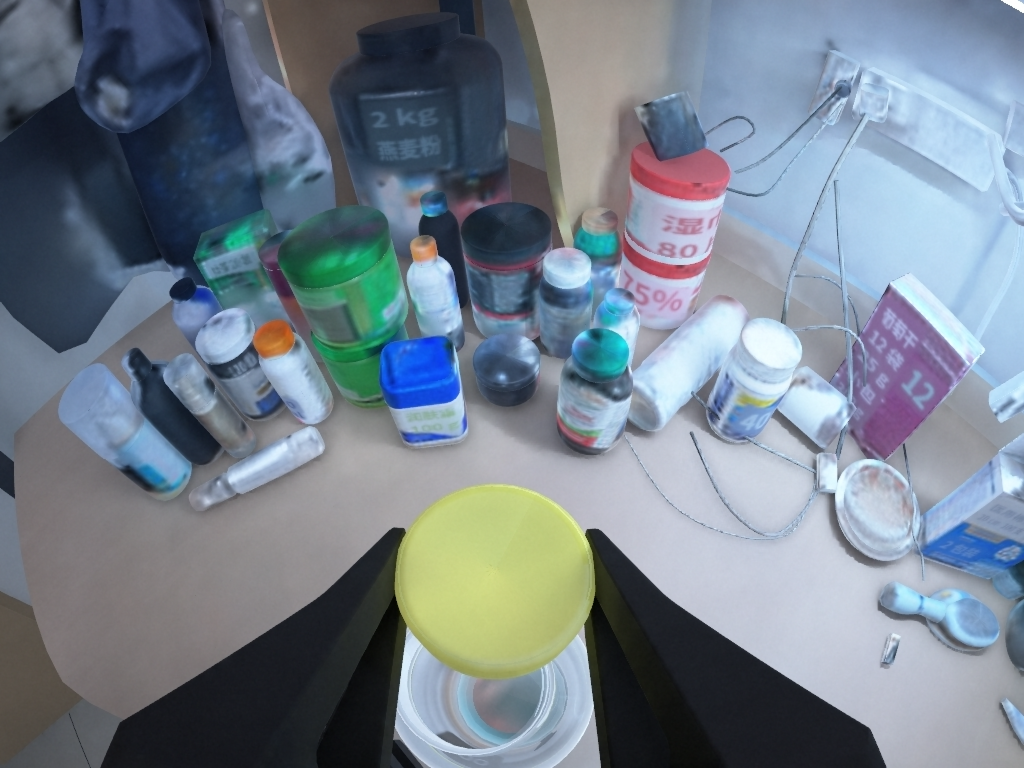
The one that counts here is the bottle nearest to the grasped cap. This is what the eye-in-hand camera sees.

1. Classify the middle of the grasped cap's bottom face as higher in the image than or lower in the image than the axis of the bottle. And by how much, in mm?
20.6 mm higher

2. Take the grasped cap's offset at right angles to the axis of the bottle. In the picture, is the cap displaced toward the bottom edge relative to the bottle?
No

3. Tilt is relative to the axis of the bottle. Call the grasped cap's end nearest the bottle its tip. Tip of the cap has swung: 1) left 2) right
1

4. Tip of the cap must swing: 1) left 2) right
2

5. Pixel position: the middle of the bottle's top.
(467, 679)

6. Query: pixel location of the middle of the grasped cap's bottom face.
(495, 592)

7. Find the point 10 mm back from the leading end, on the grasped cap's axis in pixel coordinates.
(495, 581)

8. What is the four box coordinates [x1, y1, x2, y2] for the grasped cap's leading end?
[406, 513, 583, 679]

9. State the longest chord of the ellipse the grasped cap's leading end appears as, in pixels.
178

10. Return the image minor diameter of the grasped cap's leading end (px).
166

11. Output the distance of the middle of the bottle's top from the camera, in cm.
11.8 cm

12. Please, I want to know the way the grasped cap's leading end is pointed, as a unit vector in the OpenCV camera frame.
[-0.03, 0.64, 0.77]

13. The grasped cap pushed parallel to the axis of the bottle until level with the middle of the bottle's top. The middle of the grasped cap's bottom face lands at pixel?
(496, 596)

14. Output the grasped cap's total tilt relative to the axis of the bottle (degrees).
5
